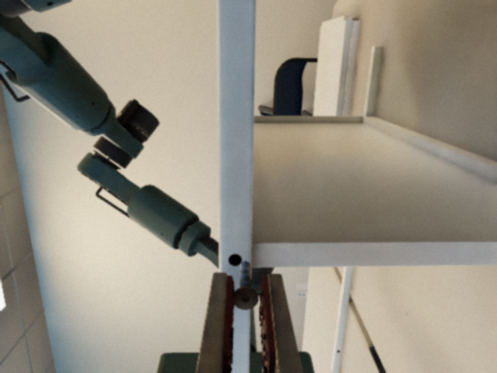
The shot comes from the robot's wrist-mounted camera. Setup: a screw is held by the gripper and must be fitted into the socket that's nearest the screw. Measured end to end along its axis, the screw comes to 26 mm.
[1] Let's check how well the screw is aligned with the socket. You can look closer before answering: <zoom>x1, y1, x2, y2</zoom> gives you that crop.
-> <zoom>200, 210, 300, 310</zoom>
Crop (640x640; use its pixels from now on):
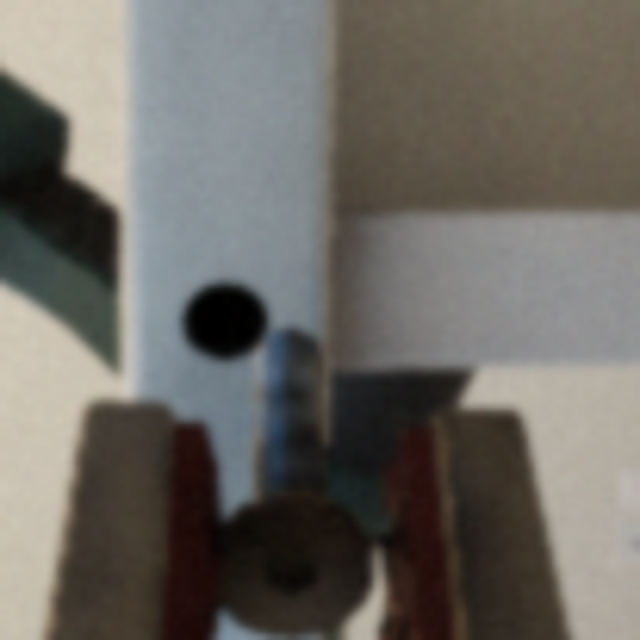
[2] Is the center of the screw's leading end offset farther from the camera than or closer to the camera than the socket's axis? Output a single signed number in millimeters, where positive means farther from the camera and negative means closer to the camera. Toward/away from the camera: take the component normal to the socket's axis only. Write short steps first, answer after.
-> Leading end at (288,353), socket at (225,321)
Gap along the axis ≈ 8.1 mm
Pushed straight in, it lands at (286,299)
Its miss has a component of 20.6 px closer to the camera
Scale that way ≈ 12.16 px/mm
Offset = 20.6 / 12.16 = 1.7 mm
=> -1.7
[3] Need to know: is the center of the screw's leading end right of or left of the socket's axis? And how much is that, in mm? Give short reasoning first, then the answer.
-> Leading end at (288,353), socket at (225,321)
Gap along the axis ≈ 8.1 mm
Pushed straight in, it lands at (286,299)
Its miss has a component of 61.0 px right
Scale that way ≈ 13.52 px/mm
Offset = 61.0 / 13.52 = 4.5 mm
=> 4.5 mm right
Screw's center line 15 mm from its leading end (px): (290,472)
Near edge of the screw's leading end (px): (288,323)
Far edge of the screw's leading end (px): (288,383)
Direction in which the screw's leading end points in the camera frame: [-0.02, -0.32, 0.95]
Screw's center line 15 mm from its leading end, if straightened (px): (292,466)
